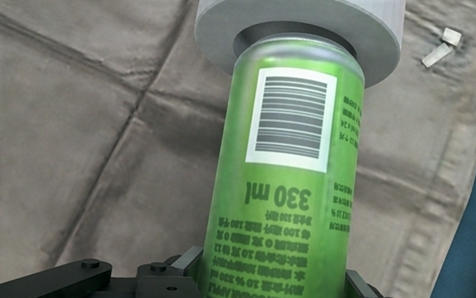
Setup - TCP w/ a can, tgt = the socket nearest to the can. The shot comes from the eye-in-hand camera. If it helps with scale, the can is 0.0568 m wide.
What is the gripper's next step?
Shift the can 3.2 mm left and 8.0 mm away from the camera. Then guide it straight in.
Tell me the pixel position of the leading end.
[300, 60]
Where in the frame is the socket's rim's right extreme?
[355, 66]
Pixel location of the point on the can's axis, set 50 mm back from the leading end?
[285, 171]
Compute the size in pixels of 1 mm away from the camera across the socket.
1.0
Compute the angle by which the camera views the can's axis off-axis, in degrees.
63.1°
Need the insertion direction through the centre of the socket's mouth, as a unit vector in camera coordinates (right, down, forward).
[0.15, -0.98, 0.16]
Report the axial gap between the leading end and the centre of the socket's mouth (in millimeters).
5.2 mm
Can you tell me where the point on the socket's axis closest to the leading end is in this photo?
[292, 67]
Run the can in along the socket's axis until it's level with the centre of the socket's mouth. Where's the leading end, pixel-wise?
[302, 50]
